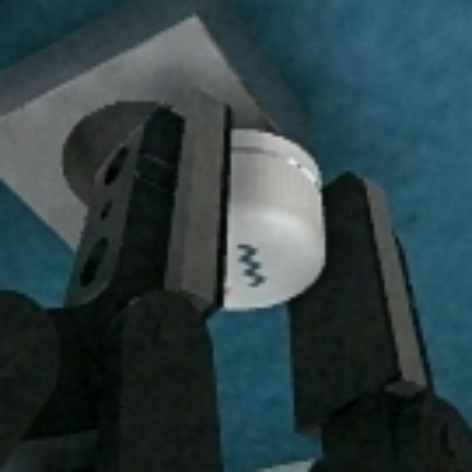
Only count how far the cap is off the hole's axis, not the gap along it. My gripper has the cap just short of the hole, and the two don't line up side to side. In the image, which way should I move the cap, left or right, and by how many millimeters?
Left, 18.5 mm

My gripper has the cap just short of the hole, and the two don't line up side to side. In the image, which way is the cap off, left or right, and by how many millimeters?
Right, 18.5 mm

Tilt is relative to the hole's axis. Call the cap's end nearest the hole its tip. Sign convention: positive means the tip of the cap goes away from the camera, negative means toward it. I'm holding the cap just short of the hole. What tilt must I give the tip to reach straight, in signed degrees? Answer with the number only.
9

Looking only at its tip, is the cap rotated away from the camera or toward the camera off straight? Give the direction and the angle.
Toward the camera, 9°

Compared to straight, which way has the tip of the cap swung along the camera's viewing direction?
Toward the camera
